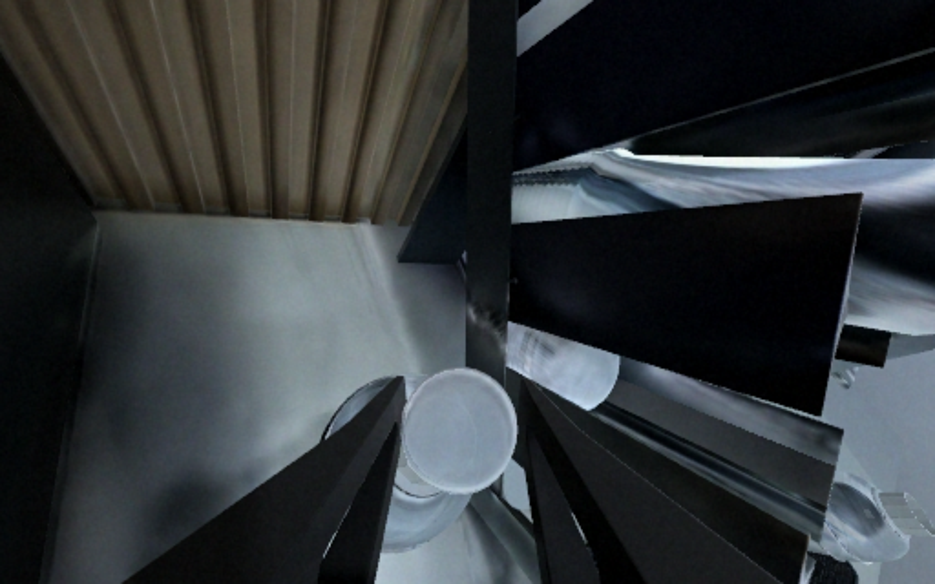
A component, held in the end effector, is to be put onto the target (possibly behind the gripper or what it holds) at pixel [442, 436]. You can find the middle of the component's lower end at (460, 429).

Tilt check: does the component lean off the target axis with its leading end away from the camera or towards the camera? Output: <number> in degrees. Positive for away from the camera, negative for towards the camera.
24
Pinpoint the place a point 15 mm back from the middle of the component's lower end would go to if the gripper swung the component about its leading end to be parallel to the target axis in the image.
(479, 422)
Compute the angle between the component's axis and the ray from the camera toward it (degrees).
6
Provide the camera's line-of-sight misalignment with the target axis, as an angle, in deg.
24
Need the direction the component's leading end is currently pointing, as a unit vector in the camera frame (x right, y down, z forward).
[-0.04, 0.50, 0.86]
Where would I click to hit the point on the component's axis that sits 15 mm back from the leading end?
(461, 424)
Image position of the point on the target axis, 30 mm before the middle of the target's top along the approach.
(473, 424)
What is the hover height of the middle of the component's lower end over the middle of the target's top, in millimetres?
20.0
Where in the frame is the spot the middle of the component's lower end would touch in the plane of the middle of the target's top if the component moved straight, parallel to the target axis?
(441, 437)
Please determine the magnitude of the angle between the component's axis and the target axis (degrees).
25
